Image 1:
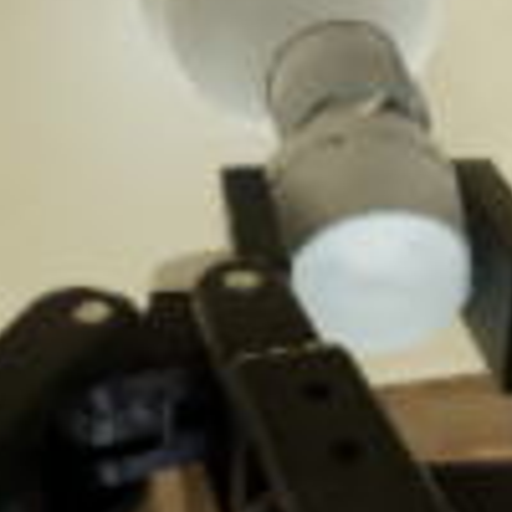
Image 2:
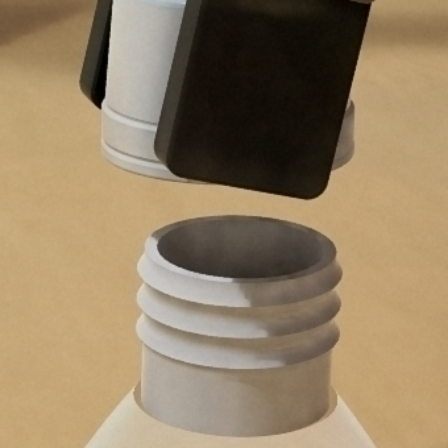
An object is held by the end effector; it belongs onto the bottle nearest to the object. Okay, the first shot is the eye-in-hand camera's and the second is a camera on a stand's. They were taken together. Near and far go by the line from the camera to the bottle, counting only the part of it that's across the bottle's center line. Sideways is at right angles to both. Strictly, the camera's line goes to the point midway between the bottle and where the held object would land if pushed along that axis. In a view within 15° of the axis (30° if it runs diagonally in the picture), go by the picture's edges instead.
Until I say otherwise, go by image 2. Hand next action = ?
Tilt the object's rear end 4 degrees toward the camera, pivoting on its leading end. Move the object 2.0 mm right and 3.6 mm toward the camera. Then push it straight on.
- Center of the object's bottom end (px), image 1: [353, 192]
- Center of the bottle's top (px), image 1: [360, 145]
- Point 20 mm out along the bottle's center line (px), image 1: [390, 216]
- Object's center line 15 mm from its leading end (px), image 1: [368, 251]
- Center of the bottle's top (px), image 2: [240, 248]
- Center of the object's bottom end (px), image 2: [227, 152]
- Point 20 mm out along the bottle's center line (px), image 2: [245, 102]
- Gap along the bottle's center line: 11.8 mm
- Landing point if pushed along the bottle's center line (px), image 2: [224, 238]
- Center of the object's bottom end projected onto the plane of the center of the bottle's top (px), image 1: [337, 151]
